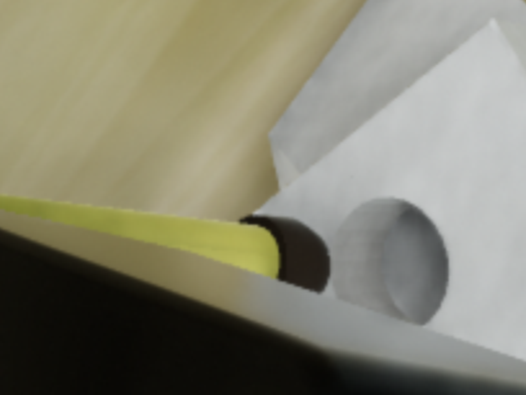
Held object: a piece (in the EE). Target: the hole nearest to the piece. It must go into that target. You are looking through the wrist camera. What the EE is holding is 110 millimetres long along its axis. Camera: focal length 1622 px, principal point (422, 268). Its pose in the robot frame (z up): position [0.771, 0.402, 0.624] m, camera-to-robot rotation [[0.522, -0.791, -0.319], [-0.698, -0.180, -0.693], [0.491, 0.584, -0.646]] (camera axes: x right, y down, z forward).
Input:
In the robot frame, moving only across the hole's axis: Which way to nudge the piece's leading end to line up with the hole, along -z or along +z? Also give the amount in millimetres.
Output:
+z, 7.4 mm
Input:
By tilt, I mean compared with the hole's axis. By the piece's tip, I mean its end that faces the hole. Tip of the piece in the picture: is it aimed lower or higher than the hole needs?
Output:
lower
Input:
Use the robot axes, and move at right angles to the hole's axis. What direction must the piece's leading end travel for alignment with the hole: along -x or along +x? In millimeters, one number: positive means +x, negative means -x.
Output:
+5.8
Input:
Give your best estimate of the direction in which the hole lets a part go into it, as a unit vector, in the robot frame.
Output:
[0.00, -0.94, -0.33]
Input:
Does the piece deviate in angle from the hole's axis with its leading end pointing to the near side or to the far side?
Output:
near side
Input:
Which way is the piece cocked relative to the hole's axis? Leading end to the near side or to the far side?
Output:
near side
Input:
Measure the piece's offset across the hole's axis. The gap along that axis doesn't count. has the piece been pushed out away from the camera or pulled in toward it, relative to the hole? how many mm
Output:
pushed out away from the camera, 9.7 mm
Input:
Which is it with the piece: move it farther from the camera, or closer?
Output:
Move it closer to the camera, 9.7 mm.
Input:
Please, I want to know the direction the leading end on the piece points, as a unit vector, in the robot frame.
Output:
[-0.02, -0.99, -0.15]
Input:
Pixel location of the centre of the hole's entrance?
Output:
(388, 267)
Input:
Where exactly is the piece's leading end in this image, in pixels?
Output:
(301, 266)
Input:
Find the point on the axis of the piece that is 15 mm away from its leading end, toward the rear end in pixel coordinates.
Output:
(221, 253)
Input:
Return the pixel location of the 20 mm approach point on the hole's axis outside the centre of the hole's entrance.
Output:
(303, 271)
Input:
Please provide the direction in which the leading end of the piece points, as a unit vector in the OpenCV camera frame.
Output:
[0.60, 0.10, 0.79]
